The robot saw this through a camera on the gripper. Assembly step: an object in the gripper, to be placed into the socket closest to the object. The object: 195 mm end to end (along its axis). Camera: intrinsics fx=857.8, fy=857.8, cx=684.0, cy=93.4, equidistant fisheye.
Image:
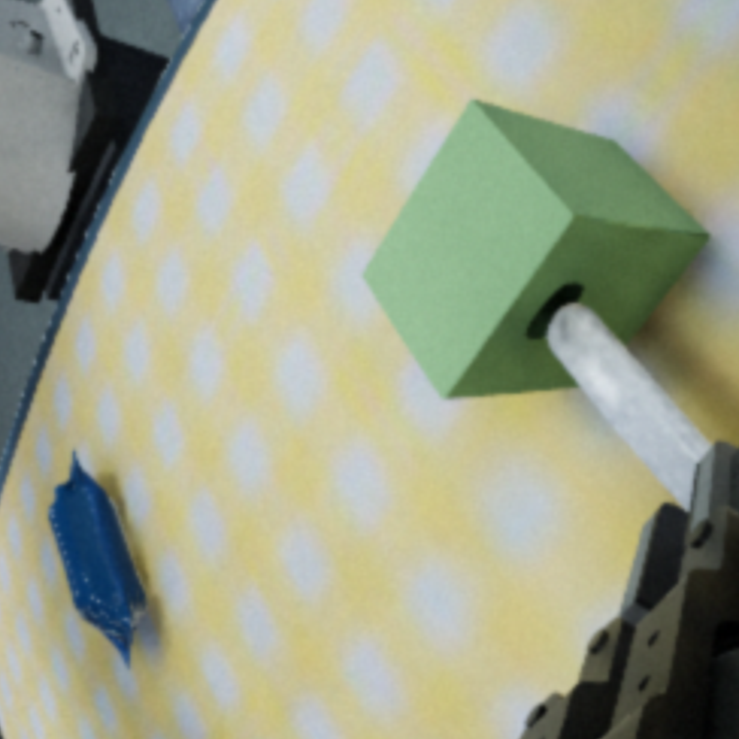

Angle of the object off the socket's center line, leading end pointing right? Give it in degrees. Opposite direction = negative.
+1

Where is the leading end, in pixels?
(558, 313)

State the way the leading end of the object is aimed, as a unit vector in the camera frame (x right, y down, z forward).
[-0.60, -0.54, 0.59]

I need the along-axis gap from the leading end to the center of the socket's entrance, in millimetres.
1

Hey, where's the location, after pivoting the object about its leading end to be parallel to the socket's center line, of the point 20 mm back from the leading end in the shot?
(606, 370)

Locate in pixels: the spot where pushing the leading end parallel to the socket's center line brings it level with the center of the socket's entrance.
(556, 310)

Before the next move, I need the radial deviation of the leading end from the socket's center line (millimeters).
1
